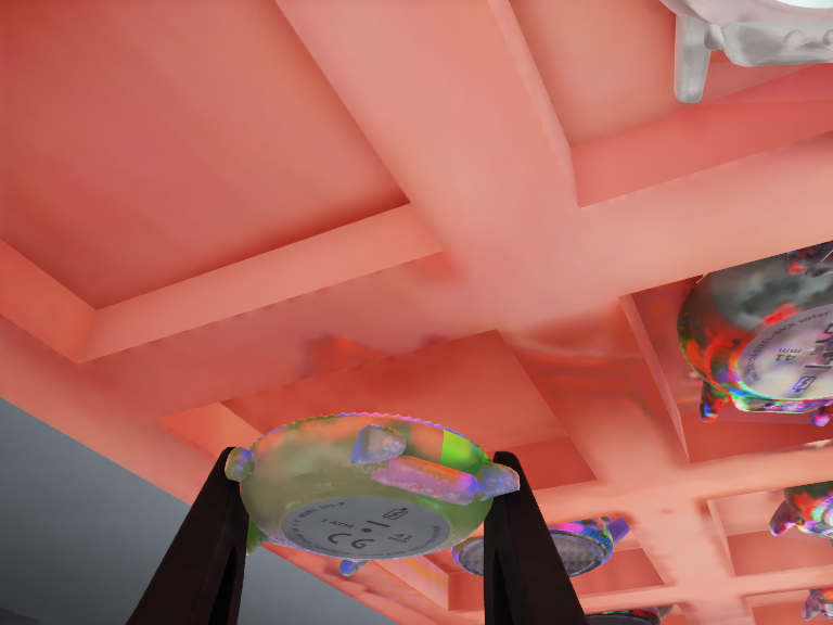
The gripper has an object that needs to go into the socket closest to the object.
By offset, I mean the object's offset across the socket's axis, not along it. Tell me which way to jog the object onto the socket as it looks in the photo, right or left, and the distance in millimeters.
Right, 3.8 millimeters
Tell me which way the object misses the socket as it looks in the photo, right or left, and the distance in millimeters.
Left, 3.8 millimeters
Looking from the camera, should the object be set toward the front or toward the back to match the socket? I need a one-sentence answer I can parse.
It should be set toward the back.
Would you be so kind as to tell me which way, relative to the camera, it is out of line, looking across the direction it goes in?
Toward the camera
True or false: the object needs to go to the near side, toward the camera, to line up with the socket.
False
